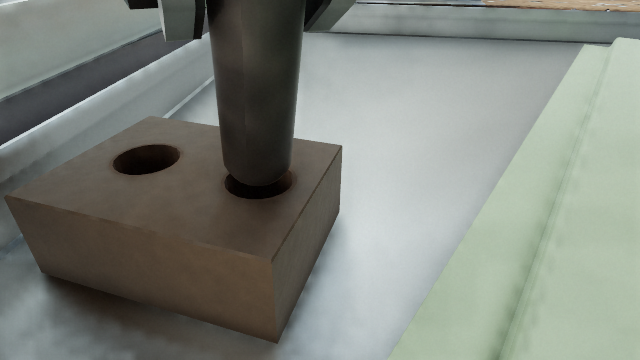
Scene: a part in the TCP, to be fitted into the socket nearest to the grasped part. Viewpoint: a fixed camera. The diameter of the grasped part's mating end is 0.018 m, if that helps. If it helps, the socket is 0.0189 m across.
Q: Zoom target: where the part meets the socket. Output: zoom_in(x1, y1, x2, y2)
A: zoom_in(120, 0, 420, 300)
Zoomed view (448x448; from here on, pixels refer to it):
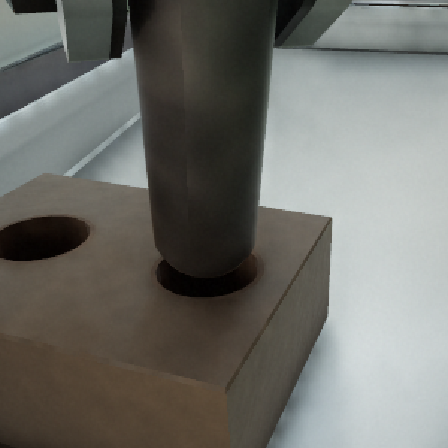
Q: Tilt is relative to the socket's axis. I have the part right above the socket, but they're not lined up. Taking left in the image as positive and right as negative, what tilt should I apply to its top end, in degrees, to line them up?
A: 3°
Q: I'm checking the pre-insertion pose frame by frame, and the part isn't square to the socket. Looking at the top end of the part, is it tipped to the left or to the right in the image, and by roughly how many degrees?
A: To the right, about 3°
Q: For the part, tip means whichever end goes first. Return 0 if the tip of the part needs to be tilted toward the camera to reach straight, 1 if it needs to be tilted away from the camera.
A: 0
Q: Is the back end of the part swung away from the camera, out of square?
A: No
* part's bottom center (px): [205, 247]
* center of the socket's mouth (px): [208, 268]
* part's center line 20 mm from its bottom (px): [205, 156]
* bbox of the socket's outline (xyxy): [156, 243, 259, 297]
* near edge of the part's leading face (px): [207, 281]
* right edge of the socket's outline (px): [259, 264]
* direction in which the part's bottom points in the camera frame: [-0.11, 0.67, 0.73]
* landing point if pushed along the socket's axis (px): [207, 268]
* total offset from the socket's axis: 0.1 mm
